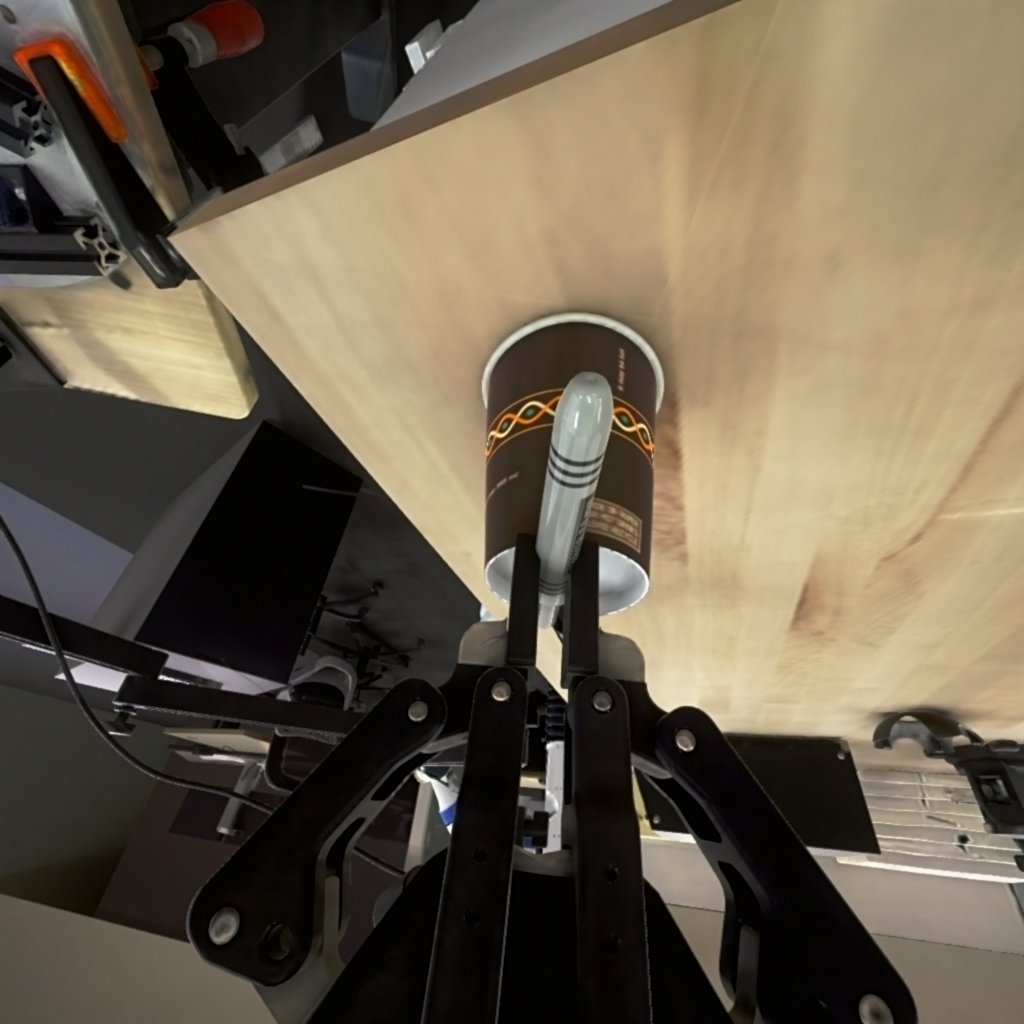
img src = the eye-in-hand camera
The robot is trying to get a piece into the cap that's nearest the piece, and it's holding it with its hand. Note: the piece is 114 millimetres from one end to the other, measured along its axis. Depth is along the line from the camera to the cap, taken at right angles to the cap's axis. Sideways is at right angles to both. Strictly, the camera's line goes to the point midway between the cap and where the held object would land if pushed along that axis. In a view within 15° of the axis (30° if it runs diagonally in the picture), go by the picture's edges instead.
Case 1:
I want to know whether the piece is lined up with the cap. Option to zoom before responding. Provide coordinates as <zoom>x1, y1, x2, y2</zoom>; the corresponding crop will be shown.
<zoom>490, 550, 600, 660</zoom>
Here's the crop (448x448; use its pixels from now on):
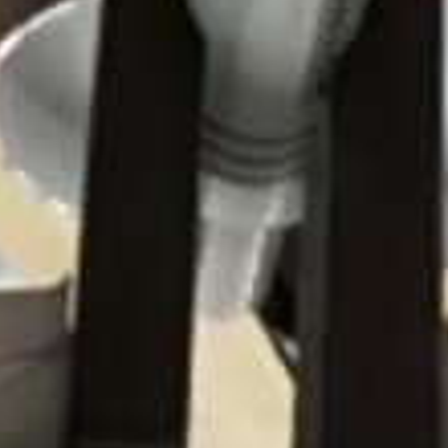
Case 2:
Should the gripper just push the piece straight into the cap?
No. Swing the piece's tail end 14.4° left and 11.4° to the far side, pivoting on its leading end. Move the piece 7.4 mm right. Then slide it straight in.
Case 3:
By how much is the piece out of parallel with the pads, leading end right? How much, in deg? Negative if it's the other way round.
-0.3
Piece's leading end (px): (220, 274)
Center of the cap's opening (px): (310, 277)
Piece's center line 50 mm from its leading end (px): (269, 20)
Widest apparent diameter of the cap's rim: 107 px
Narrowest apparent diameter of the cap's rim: 98 px
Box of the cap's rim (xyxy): [258, 228, 362, 328]
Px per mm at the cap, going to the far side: 9.5
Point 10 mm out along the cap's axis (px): (288, 233)
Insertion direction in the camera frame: [0.29, 0.59, 0.75]
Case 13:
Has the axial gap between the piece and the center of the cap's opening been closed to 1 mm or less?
No
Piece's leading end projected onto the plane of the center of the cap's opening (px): (244, 316)
